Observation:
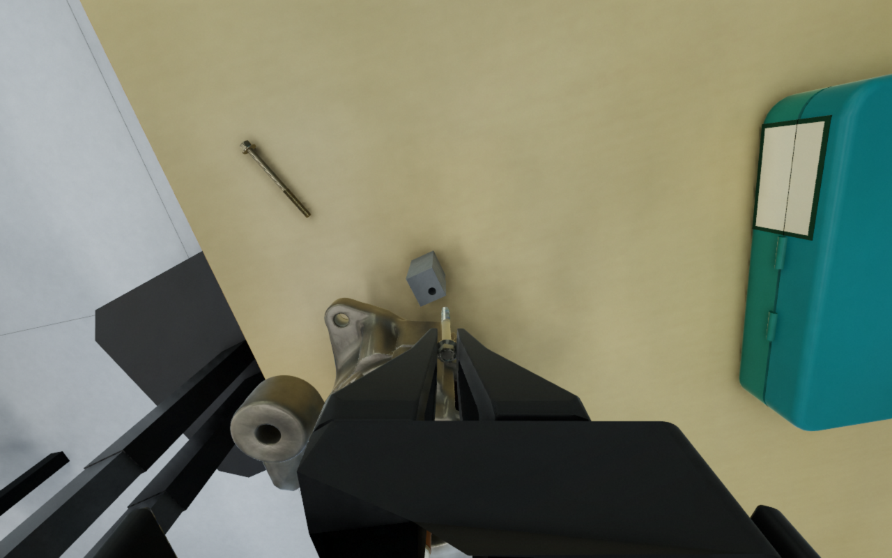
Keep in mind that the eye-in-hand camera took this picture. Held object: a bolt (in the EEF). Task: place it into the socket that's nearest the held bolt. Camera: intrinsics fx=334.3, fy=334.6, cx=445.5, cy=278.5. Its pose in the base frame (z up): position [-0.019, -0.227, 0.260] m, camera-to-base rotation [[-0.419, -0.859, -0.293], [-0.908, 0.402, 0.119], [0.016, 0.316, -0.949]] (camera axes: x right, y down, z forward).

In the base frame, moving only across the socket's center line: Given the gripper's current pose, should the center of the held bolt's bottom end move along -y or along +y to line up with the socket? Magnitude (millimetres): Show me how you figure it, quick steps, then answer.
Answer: Move right ≈ -8.7 mm, along [-0.44, -0.90, 0.00]
Move to the far side ≈ -1.9 mm, along [-0.90, 0.44, 0.00]
y: -8.7 × -0.9 + -1.9 × 0.44 = 7.0 mm
So: 7.0 mm +y
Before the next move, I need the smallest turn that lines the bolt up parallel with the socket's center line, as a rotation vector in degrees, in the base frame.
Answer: [-3, -6, 0]
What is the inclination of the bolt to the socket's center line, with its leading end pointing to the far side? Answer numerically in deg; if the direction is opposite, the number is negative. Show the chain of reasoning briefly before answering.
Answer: Leading end at (445, 310)
50 mm back along its center line: (446, 342)
If it were straight, that would be at (446, 353)
The difference has a component of 11.0 px to the near side
At about 1.92 px/mm, that's 11.0 / 1.92 = 5.7 mm
Its rear end leans asin(5.7 / 50) = 7° that way, so its leading end points to the far side
So: +7
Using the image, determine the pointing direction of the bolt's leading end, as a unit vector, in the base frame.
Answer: [-0.11, 0.05, -0.99]
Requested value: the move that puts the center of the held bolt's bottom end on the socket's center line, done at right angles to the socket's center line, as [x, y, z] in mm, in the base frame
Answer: [5.5, 7.0, 0.0]
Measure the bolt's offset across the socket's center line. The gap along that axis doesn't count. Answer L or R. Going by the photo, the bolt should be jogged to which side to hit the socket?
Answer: L
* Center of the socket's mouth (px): (432, 291)
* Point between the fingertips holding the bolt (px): (447, 341)
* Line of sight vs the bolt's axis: 17°
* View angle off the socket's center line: 21°
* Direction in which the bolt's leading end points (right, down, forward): [-0.01, -0.21, 0.98]
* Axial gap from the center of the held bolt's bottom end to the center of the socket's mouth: 27.1 mm
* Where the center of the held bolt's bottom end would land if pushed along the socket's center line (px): (444, 294)
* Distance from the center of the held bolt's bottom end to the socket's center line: 8.9 mm
